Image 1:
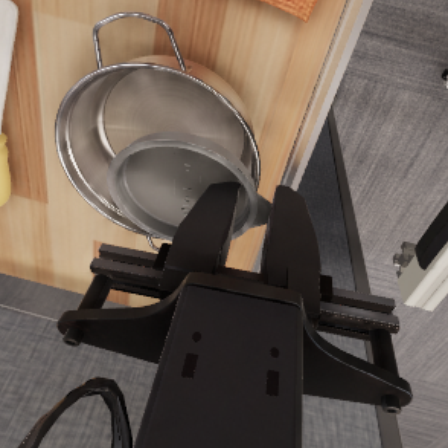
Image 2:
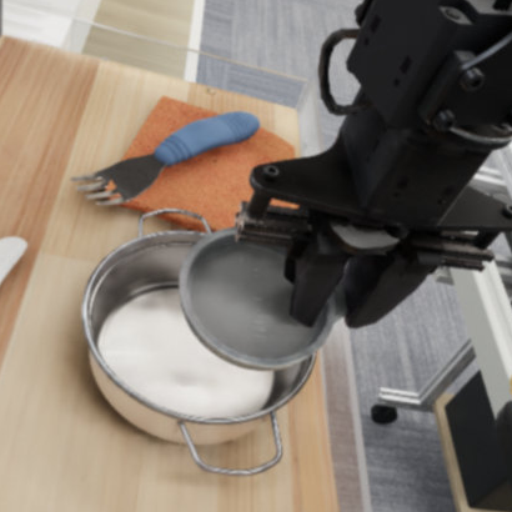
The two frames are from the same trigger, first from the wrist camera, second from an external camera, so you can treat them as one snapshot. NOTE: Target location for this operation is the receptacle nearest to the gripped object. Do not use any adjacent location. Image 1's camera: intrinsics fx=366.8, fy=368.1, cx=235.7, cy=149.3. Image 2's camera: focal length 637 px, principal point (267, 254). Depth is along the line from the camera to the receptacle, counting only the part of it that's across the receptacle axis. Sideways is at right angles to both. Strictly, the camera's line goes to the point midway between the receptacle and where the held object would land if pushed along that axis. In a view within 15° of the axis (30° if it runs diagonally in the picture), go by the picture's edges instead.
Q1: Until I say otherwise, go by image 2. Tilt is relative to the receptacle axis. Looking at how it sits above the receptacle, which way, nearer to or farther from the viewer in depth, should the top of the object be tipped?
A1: Away from the viewer

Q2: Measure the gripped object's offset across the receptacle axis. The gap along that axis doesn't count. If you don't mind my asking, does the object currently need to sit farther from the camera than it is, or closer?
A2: closer

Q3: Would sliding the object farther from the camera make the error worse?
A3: Yes

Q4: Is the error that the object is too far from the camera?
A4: Yes

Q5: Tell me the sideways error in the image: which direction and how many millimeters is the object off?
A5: Right, 16.3 mm

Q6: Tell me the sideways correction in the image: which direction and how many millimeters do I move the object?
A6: Left, 16.3 mm

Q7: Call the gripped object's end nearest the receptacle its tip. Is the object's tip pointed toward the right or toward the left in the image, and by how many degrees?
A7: Toward the left, 2.8°

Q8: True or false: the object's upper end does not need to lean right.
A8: true
